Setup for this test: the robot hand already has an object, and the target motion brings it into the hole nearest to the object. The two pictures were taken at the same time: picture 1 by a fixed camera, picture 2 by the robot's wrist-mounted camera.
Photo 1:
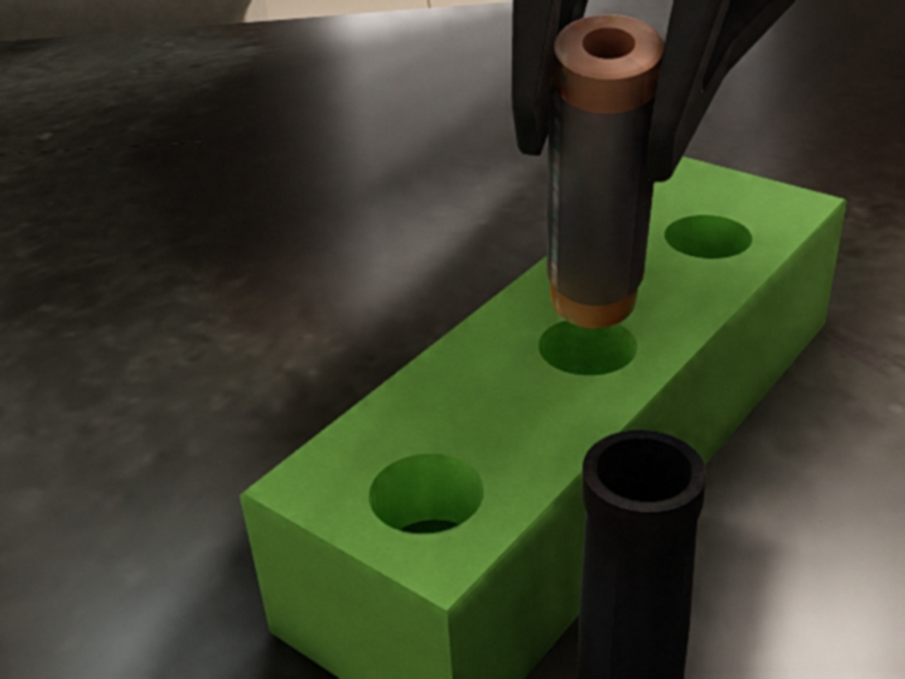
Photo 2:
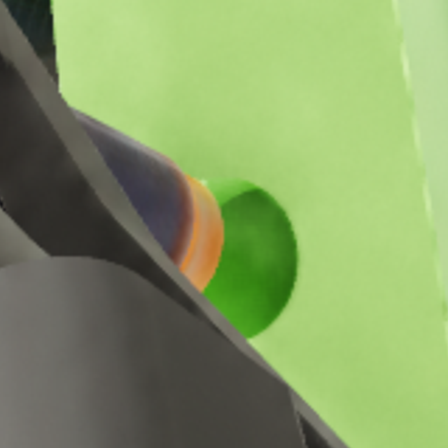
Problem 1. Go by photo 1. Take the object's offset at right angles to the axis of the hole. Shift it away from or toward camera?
Away
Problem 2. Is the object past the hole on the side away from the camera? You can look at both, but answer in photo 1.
No
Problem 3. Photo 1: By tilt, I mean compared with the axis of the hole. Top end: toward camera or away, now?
toward
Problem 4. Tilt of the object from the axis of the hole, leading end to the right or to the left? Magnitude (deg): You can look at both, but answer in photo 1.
1° left
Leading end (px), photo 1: [593, 297]
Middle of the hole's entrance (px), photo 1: [587, 345]
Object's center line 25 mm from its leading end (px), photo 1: [599, 201]
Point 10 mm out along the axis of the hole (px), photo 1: [588, 303]
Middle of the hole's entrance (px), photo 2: [220, 260]
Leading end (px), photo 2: [163, 244]
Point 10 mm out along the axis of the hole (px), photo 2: [190, 256]
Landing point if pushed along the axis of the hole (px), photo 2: [204, 250]
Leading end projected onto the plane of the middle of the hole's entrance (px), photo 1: [591, 352]
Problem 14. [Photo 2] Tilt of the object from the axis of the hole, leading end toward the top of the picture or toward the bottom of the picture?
Down
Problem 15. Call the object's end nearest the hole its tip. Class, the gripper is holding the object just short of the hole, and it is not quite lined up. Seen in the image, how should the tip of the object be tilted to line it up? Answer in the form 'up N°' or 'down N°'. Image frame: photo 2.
up 9°
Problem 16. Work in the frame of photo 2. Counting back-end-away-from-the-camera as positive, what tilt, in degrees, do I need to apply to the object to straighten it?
-12 degrees
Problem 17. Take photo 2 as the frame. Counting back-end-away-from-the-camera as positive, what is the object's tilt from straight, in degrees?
12 degrees
